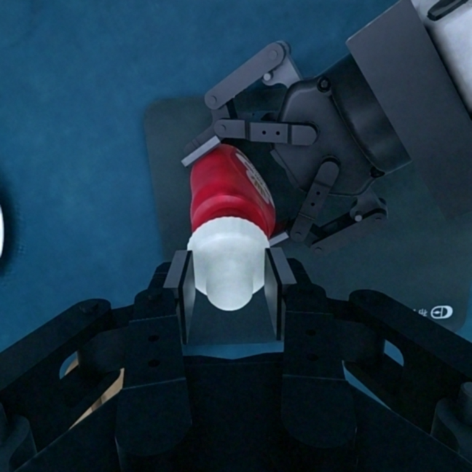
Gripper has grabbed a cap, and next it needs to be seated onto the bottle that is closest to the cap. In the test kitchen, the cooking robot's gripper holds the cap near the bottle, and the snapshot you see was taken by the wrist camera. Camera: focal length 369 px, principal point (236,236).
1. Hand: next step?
Swing the cap's tail end 5 deg to the left and 14 deg toward the viewer, pivoting on its leading end. Shift the cap 2.7 mm away from the viewer. Then slide it straight on.
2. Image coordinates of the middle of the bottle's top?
(228,240)
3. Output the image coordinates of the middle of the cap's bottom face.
(228,251)
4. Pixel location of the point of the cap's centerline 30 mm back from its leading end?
(229,295)
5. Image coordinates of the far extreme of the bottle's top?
(224,266)
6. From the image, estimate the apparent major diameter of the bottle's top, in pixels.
57 px
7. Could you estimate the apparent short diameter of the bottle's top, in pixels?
53 px
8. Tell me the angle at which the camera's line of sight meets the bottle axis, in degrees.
20 deg
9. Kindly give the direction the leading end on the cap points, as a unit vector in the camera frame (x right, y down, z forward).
[-0.03, -0.55, 0.83]
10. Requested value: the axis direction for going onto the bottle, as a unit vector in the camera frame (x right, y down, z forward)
[0.03, -0.33, 0.94]
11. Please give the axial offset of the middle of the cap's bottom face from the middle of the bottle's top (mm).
22.2 mm
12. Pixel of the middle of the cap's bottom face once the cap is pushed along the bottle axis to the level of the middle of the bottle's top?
(230,236)
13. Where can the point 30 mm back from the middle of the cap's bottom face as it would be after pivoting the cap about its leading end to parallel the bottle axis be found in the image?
(225,280)
